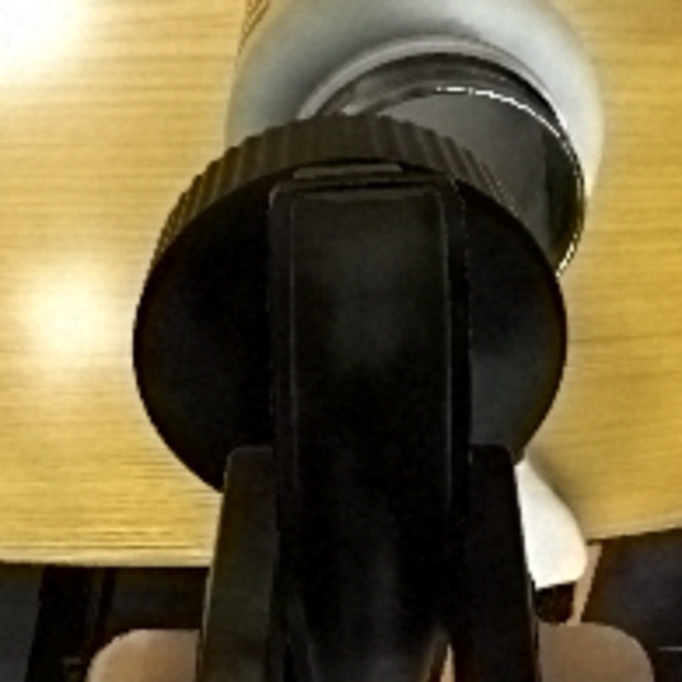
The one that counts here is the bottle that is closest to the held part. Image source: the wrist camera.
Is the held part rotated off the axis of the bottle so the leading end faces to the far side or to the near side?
far side

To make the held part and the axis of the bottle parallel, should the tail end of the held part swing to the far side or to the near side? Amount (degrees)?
4 degrees to the far side

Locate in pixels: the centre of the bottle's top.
(444, 225)

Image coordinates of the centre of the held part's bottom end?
(345, 297)

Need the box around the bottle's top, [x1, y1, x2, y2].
[296, 84, 587, 343]

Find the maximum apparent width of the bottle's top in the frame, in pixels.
296

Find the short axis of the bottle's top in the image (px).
255

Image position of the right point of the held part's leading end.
(534, 252)

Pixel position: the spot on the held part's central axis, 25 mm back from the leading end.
(354, 380)

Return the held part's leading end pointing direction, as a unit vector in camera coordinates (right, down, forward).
[-0.02, -0.40, 0.91]

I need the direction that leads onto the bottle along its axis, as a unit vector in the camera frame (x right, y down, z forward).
[-0.04, -0.46, 0.88]

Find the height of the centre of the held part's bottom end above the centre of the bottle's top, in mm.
20.7

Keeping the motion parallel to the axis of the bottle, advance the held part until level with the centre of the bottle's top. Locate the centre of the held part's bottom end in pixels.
(338, 238)

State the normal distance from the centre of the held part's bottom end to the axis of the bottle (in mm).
21.0
